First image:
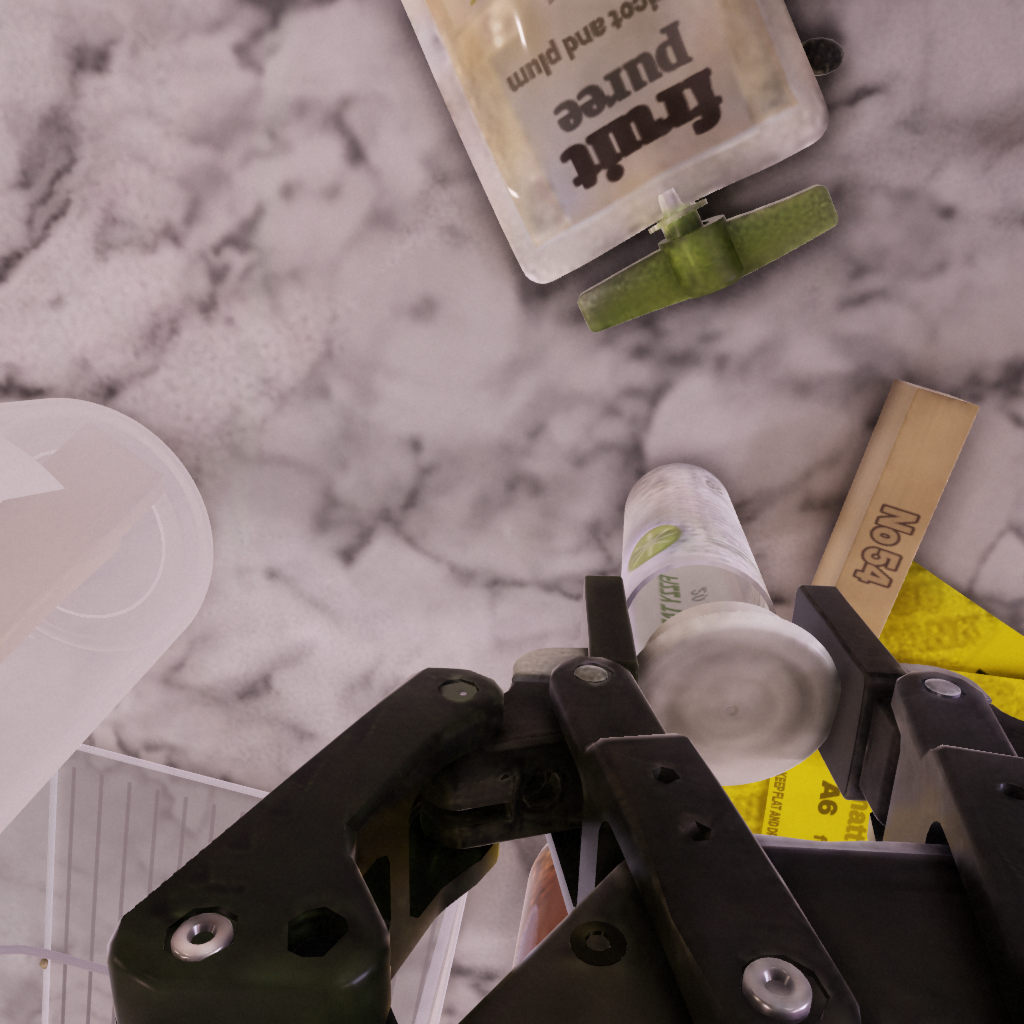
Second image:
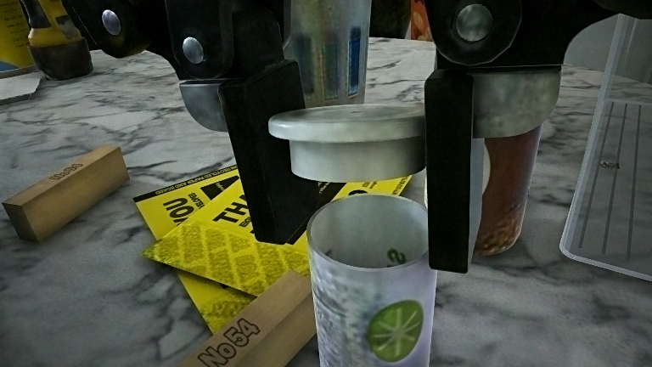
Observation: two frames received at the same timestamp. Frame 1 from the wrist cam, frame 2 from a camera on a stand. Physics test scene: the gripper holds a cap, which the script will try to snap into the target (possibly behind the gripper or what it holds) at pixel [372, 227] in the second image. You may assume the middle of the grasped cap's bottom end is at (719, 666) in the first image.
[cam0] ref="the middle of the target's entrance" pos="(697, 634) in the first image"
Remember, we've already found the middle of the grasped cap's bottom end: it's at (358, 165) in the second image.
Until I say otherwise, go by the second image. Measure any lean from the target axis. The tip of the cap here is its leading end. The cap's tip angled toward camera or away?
toward
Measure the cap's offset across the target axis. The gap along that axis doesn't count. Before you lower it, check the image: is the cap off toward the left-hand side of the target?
Yes
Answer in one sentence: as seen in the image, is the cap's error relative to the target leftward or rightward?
Its error is leftward.
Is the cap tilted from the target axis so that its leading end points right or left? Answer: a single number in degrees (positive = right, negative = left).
1
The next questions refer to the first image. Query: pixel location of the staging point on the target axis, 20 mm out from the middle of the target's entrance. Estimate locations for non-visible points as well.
(705, 683)
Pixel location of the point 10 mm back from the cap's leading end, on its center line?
(730, 706)
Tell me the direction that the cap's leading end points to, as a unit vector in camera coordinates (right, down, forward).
[0.04, -0.50, 0.87]
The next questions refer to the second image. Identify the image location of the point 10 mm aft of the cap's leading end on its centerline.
(356, 116)
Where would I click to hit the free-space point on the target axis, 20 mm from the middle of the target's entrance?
(372, 146)
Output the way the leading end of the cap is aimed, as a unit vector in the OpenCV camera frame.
[0.05, 0.96, 0.26]
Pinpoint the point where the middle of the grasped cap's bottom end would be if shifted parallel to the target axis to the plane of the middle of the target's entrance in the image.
(359, 228)
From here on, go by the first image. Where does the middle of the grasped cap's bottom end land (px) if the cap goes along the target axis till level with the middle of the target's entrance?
(712, 629)
